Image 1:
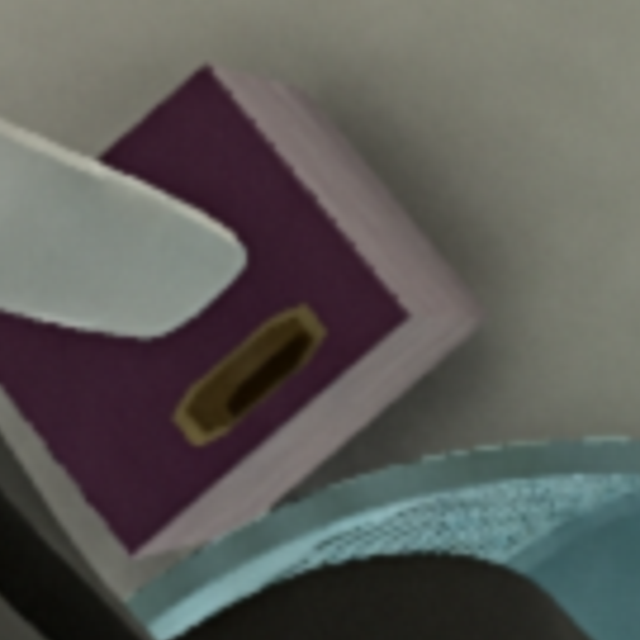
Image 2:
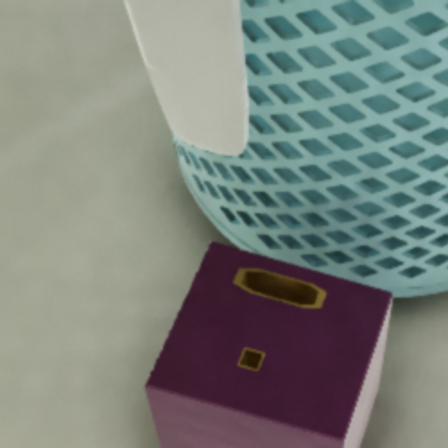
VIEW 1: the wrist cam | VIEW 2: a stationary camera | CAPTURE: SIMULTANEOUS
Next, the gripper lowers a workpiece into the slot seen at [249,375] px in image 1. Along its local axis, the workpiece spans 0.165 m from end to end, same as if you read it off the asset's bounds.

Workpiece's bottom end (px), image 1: (204, 291)
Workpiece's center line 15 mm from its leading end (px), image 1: (117, 259)
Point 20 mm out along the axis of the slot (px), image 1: (181, 379)
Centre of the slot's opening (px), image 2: (280, 287)
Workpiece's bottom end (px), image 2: (212, 145)
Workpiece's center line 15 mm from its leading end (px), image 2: (197, 80)
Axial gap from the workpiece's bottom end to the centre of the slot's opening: 32.7 mm
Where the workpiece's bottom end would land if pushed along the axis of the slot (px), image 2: (226, 281)
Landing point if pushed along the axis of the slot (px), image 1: (312, 294)
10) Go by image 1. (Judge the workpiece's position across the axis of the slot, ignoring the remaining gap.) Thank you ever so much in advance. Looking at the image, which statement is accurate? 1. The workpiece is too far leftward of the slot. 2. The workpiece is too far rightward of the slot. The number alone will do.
2
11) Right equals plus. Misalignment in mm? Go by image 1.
5.1 mm
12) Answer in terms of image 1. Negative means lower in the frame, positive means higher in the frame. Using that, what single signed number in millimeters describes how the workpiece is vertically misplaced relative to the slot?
+6.3 mm
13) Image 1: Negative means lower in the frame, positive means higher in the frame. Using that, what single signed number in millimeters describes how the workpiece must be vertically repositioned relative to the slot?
-6.3 mm
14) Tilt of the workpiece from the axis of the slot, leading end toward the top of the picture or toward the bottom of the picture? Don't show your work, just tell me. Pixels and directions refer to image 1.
Down
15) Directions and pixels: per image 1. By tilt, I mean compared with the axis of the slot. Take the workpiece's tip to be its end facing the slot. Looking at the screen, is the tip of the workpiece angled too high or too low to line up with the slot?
Too low
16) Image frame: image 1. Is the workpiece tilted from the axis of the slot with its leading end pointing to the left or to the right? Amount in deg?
7.2° right
